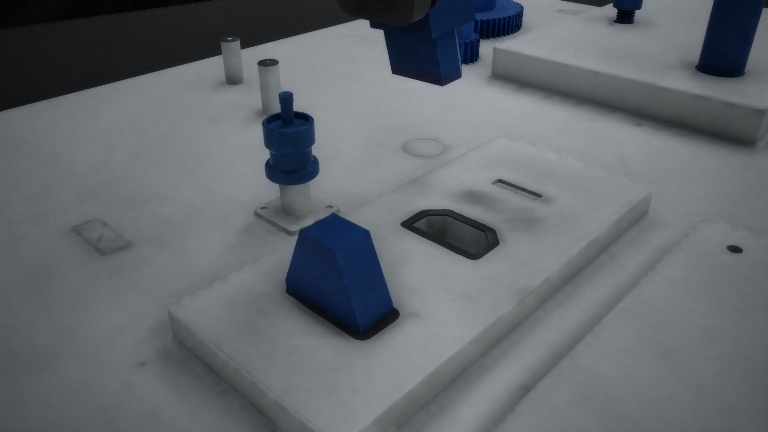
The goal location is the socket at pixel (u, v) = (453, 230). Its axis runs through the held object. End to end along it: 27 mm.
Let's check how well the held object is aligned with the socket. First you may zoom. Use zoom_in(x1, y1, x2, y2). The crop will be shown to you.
zoom_in(260, 10, 580, 330)
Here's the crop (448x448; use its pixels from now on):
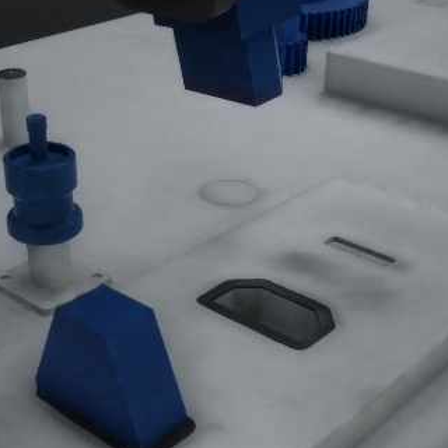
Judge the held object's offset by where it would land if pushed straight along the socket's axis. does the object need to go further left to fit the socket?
no
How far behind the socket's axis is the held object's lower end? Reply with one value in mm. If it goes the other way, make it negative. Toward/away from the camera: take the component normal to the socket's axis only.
7.9
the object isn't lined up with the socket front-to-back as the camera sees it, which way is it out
back, away from the camera
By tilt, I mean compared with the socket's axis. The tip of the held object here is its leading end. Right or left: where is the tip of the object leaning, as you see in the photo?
right
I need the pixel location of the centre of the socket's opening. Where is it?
[270, 308]
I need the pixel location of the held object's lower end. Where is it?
[237, 90]
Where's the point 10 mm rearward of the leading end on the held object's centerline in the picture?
[227, 27]
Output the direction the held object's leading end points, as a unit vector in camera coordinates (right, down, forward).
[0.20, 0.85, 0.49]
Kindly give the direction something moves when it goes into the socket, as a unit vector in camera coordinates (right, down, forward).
[0.00, 0.86, 0.51]
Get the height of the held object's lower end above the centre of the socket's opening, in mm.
35.2 mm
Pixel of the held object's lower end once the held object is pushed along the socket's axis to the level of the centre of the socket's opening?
[230, 282]
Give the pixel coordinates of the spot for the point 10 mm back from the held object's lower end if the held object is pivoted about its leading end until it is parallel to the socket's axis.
[240, 25]
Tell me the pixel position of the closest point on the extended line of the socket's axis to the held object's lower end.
[283, 108]
